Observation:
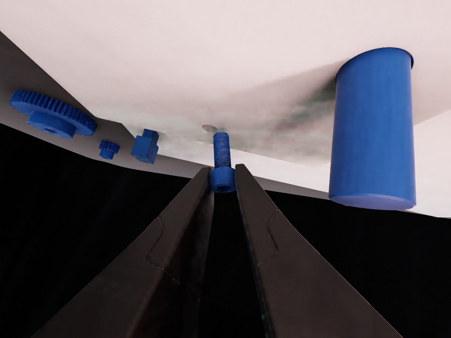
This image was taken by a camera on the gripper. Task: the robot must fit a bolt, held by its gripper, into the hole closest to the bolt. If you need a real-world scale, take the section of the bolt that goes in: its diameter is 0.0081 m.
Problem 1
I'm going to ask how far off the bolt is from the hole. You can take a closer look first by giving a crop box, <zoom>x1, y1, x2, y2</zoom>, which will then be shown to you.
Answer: <zoom>170, 100, 270, 200</zoom>
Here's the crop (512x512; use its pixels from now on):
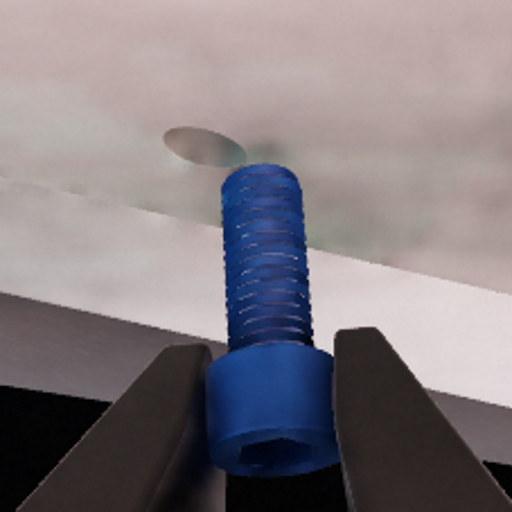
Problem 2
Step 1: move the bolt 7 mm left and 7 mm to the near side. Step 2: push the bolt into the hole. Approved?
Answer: Not yet. That move goes the wrong way. Swing the bolt's tail end 13.1° left and 13.5° to the far side, pivoting on its leading end. Move the bolt 7 mm left and 7 mm to the far side. Then push it straight in.
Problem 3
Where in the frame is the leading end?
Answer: [261, 188]
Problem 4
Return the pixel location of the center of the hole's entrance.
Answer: [204, 149]
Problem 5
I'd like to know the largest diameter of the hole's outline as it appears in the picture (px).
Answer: 84 px
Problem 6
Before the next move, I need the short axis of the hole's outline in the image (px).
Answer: 35 px
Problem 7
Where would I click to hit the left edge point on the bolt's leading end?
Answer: [220, 185]
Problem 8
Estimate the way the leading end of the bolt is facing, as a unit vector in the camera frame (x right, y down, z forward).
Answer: [-0.06, -0.90, 0.43]
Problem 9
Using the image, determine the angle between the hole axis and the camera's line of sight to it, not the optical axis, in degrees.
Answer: 65.5°
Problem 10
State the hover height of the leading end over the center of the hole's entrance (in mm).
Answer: 6 mm
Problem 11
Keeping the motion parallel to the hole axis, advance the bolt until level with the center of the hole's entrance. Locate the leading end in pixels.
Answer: [273, 136]
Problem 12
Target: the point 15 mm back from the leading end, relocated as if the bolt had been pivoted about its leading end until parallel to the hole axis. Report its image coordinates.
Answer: [229, 329]
